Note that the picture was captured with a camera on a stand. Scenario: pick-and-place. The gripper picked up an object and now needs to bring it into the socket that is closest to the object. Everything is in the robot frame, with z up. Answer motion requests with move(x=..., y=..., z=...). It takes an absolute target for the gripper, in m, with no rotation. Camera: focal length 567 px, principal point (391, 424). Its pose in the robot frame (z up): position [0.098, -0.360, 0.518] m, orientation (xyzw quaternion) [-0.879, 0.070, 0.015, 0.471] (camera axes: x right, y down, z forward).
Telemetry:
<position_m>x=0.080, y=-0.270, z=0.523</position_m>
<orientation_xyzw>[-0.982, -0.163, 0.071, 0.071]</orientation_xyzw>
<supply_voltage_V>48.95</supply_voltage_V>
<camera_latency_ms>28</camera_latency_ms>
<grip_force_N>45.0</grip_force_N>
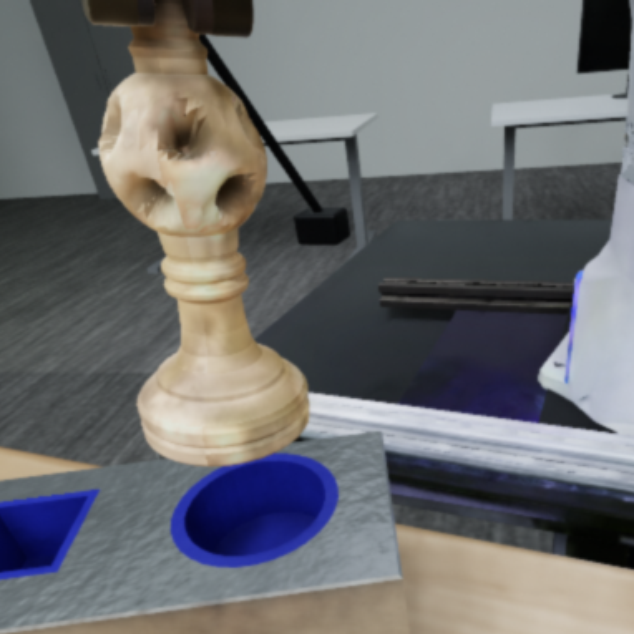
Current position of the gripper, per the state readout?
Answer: x=0.080, y=-0.270, z=0.523
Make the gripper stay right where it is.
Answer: move(x=0.080, y=-0.270, z=0.523)
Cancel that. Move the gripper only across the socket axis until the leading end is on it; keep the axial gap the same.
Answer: move(x=0.079, y=-0.265, z=0.523)
